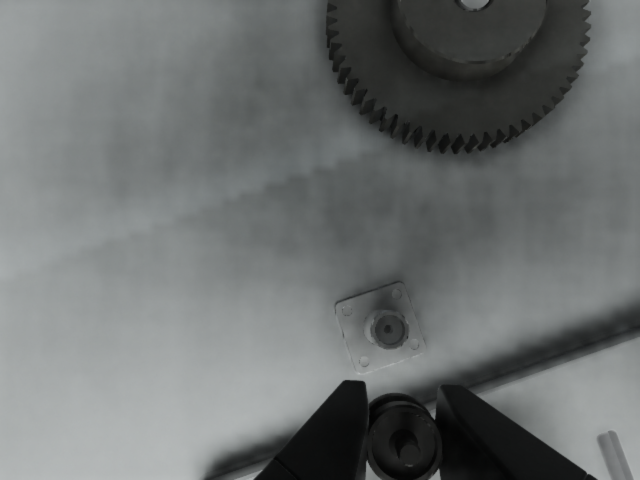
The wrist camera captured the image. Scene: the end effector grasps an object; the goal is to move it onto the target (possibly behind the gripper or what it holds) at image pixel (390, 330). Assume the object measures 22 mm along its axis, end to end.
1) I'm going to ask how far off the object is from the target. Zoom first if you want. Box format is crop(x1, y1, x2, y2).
crop(290, 240, 530, 480)
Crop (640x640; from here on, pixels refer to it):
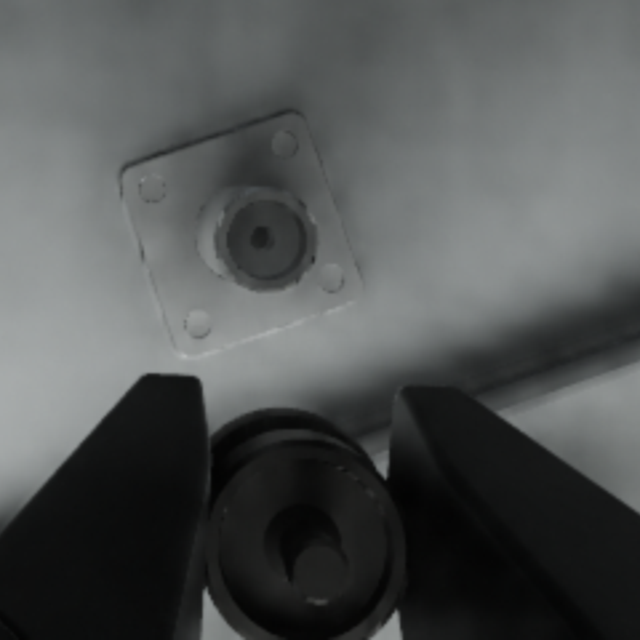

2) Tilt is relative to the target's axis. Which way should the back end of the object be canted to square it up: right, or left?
It should be canted right.

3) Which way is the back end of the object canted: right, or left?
It's canted left.

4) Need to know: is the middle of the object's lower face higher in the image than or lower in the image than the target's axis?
Lower

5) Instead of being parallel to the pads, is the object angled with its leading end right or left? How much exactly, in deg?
0°

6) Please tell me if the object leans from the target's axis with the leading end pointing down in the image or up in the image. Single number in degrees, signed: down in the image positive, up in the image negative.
2

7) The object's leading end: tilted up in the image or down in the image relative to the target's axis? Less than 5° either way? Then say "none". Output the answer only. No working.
none

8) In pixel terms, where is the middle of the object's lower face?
[281, 510]

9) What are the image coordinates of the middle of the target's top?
[267, 240]

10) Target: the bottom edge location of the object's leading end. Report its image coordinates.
[283, 616]

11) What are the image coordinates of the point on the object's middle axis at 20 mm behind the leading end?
[315, 565]

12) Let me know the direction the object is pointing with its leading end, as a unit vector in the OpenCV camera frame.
[0.03, 0.16, 0.99]

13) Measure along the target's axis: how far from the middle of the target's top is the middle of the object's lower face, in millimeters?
Unclear when looking along the axis: about 1 to 14 mm. A side view would help.

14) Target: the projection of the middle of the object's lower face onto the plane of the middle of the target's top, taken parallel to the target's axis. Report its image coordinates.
[267, 491]

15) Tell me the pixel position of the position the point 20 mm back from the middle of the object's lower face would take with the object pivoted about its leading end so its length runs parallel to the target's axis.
[333, 580]
